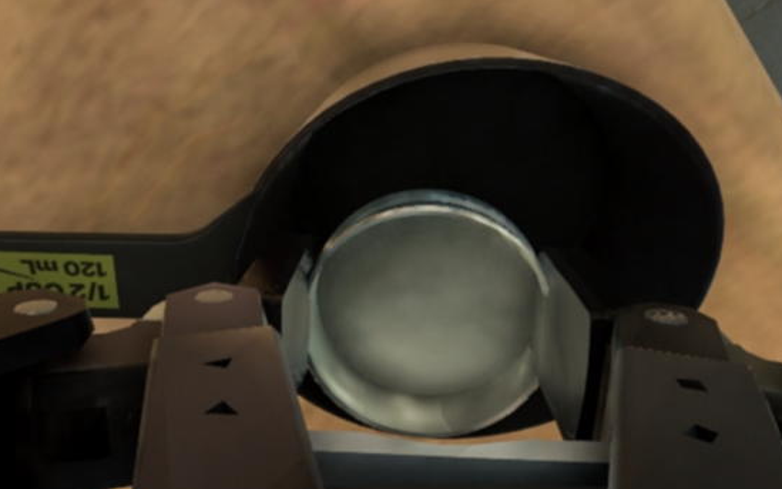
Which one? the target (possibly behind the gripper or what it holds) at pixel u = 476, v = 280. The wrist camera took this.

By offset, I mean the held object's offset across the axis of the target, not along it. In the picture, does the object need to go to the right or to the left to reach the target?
It needs to go to the right.
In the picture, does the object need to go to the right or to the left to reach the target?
It needs to go to the right.
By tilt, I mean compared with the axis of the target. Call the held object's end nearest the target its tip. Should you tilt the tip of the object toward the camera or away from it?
toward
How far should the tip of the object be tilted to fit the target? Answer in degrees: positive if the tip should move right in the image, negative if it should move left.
-6°
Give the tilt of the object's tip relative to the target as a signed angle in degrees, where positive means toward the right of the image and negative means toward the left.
+6°
